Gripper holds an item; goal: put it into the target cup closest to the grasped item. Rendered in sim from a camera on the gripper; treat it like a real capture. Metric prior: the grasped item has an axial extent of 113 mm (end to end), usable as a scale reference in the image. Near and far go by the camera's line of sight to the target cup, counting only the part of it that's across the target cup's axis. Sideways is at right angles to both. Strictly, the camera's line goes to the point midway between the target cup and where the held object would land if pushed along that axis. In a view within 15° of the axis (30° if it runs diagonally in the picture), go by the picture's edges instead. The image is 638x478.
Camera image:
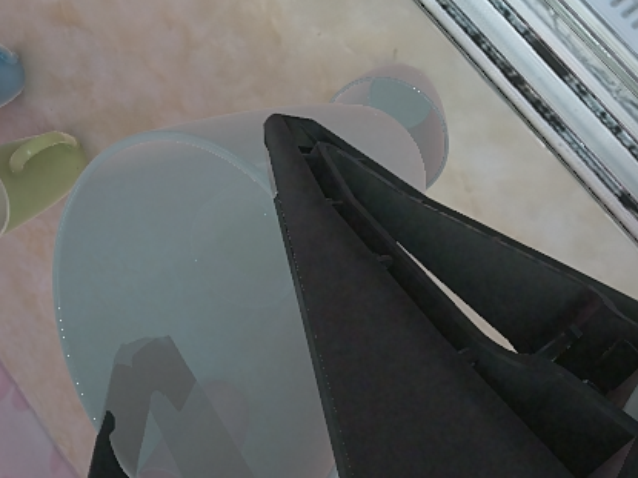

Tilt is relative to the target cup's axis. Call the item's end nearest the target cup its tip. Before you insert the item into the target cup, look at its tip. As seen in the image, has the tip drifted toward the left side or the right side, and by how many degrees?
The right side, 10 degrees
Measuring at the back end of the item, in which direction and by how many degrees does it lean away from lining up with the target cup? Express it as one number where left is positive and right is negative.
+10°
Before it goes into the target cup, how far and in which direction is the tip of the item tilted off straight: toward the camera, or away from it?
2° away from the camera
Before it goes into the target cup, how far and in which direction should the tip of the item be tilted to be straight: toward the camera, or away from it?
2° toward the camera
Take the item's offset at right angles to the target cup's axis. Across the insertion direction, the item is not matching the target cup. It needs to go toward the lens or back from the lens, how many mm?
Back from the lens, 14 mm.
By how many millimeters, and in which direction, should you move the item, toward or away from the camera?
14 mm away from the camera
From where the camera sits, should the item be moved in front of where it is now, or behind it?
behind
